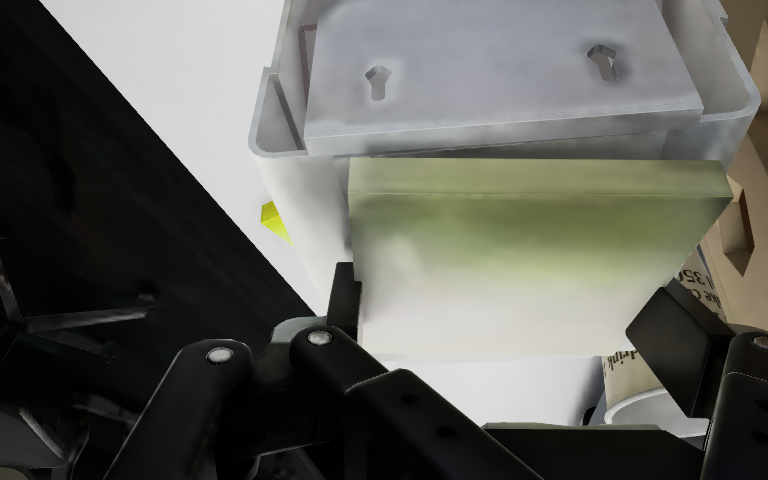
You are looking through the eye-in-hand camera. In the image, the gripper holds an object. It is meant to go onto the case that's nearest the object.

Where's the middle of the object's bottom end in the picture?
[503, 258]

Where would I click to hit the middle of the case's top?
[503, 277]

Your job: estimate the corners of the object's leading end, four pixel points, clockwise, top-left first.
[348, 156], [719, 160], [608, 327], [361, 324]

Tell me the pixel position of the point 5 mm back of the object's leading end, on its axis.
[505, 275]

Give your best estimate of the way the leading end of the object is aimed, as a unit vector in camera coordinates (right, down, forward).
[0.02, -0.82, 0.58]

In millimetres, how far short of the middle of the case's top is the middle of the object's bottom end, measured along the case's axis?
4.8 mm

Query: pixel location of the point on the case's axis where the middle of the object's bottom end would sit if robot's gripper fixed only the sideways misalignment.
[504, 291]

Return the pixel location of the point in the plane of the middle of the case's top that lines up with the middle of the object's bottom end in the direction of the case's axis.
[502, 243]

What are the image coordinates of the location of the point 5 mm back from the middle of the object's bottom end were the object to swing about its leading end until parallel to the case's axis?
[505, 275]

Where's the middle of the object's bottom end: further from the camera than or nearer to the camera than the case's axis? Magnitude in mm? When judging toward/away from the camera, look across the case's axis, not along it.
17.1 mm nearer

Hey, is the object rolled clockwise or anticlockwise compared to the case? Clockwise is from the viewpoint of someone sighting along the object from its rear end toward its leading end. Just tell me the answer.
Clockwise

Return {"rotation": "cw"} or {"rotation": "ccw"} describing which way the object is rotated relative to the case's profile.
{"rotation": "cw"}

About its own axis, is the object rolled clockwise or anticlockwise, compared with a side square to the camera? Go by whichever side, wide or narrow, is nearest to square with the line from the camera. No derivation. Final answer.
Clockwise

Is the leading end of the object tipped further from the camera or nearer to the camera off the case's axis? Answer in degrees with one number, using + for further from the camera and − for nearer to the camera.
0
